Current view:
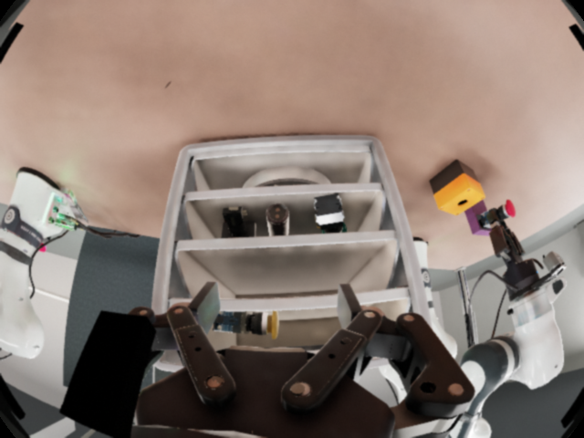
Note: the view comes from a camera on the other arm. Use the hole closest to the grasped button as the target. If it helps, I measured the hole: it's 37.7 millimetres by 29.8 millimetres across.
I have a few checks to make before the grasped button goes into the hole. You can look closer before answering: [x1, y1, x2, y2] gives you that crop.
[440, 180, 540, 280]
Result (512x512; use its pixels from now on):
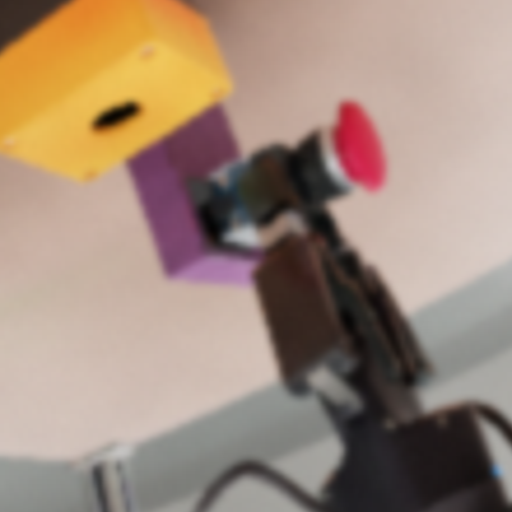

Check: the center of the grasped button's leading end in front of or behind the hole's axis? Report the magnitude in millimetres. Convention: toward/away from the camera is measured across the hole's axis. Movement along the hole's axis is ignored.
Unclear from this view: somewhere between 4.0 mm in front and 18.0 mm behind. A closer look or another angle would help.

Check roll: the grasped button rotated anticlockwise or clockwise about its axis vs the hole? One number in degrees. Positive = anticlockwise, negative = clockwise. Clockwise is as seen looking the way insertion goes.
-1

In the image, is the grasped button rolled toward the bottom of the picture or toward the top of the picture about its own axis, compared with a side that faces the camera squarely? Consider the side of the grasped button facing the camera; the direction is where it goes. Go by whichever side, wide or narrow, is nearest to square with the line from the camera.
Up

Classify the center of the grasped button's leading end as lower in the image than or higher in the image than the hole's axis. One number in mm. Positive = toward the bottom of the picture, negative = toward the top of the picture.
1.5

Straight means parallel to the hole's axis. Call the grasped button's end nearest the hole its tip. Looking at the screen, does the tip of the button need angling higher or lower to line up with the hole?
Lower

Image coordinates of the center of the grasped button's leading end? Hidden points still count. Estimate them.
[226, 214]

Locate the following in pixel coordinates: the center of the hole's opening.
[219, 215]

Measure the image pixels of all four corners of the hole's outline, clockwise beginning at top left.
[187, 180], [226, 188], [248, 248], [210, 243]

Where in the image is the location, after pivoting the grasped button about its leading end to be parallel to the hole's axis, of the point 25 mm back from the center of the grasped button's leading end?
[268, 187]

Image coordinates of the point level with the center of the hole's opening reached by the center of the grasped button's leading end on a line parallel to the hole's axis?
[223, 216]
